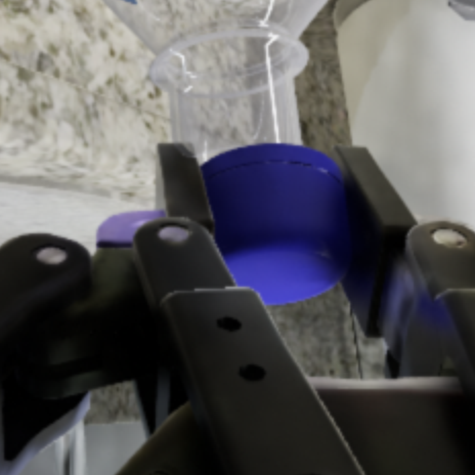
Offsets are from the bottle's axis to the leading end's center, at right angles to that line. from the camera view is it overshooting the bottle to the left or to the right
to the right
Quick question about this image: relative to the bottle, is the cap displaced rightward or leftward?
It's displaced rightward.
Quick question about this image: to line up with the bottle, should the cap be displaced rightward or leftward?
It should be displaced leftward.
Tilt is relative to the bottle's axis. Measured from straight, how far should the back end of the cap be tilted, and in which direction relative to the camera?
15.9°, away from the camera
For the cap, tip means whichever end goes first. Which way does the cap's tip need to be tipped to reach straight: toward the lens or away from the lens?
Toward the lens, by 15.9°.
